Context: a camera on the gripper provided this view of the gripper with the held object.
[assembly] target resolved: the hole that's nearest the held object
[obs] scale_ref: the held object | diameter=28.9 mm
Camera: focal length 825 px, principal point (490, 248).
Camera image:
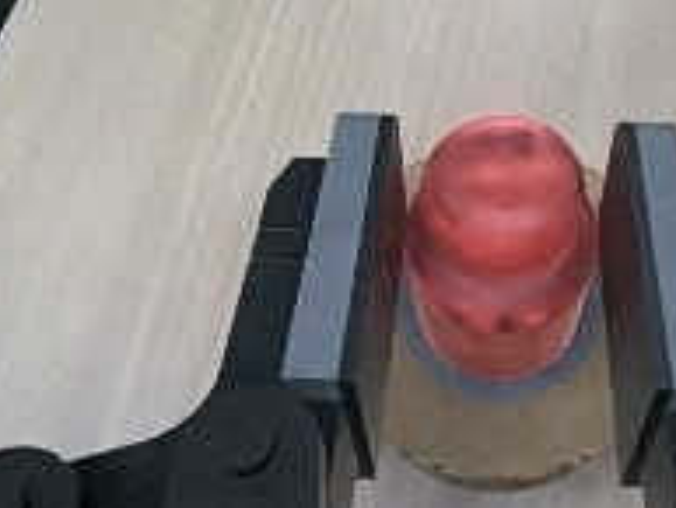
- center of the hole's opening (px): (499, 298)
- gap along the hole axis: 2.6 mm
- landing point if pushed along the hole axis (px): (498, 306)
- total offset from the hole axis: 1.7 mm
